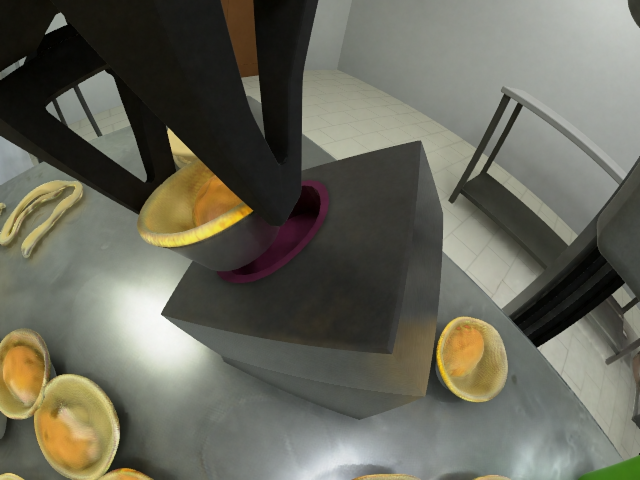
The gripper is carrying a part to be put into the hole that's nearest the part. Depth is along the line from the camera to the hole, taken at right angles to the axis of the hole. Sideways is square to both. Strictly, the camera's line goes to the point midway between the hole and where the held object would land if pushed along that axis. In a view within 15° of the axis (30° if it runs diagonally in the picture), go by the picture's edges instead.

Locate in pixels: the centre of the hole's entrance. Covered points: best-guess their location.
(268, 225)
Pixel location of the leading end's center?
(240, 238)
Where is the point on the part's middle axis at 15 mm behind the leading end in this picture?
(221, 204)
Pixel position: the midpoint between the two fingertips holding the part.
(218, 211)
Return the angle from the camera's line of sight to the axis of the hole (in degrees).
63°
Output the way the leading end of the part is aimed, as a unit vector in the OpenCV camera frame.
[0.25, 0.71, 0.66]
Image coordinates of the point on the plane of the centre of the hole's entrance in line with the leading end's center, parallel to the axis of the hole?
(250, 248)
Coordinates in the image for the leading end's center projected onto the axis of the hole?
(260, 215)
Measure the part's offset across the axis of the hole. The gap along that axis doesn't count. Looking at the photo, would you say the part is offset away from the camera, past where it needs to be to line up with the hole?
No
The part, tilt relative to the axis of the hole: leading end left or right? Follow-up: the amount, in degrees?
Left, 10°
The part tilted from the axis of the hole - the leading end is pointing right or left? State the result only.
Left
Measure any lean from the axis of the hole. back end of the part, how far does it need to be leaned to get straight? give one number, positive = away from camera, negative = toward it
+8°
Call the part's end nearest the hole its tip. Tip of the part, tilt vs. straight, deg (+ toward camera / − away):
-8°
